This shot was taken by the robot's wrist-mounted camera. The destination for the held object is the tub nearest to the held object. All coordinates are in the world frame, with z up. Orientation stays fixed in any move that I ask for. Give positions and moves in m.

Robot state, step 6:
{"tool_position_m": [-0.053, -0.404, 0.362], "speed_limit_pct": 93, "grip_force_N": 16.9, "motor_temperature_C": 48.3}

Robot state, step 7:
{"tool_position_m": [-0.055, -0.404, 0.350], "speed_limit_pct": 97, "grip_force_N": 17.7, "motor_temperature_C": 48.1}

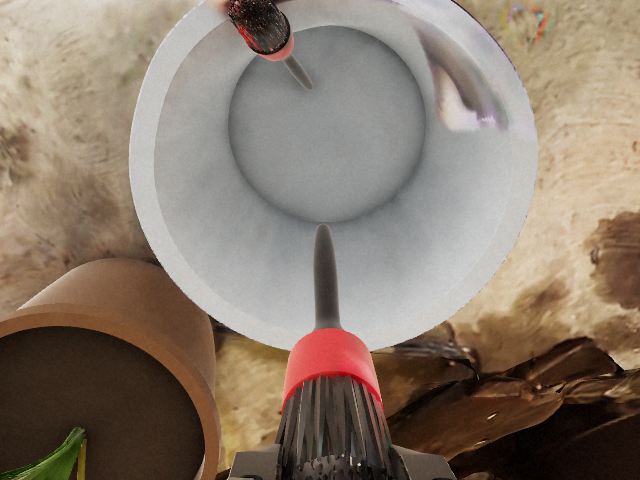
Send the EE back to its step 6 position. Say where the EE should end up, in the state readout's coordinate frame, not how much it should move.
[-0.053, -0.404, 0.362]
